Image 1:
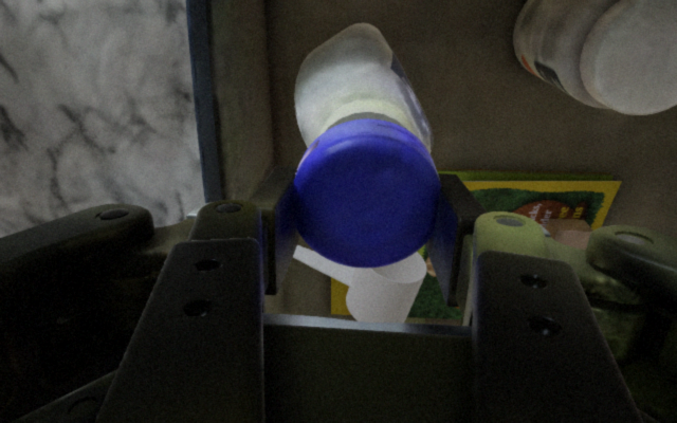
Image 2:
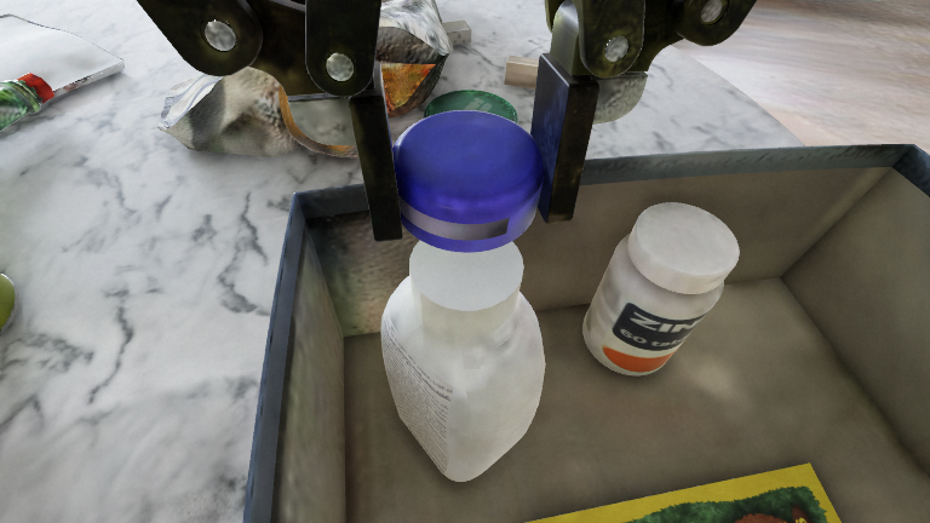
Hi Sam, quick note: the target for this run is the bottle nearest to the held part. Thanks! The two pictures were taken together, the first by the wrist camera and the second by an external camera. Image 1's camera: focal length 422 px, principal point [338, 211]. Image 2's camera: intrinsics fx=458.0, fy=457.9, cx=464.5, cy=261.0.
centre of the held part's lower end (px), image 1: [365, 183]
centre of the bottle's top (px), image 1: [366, 163]
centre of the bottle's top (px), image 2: [466, 262]
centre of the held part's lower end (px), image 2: [466, 200]
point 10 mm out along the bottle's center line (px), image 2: [467, 242]
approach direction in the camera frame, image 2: [-0.03, 0.62, 0.78]
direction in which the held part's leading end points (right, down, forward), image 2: [-0.04, 0.61, 0.79]
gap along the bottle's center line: 0.024 m
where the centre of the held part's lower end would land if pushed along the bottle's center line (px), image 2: [463, 254]
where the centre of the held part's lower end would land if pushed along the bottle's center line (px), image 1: [365, 153]
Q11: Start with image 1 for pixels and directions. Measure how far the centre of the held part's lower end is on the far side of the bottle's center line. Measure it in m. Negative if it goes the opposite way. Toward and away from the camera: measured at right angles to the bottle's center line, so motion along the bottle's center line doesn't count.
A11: -0.004
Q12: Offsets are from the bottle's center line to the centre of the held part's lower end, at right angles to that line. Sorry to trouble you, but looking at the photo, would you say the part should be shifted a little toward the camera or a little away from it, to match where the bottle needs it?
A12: away
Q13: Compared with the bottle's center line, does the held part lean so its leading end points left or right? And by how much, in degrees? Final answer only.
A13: left, 0.1°
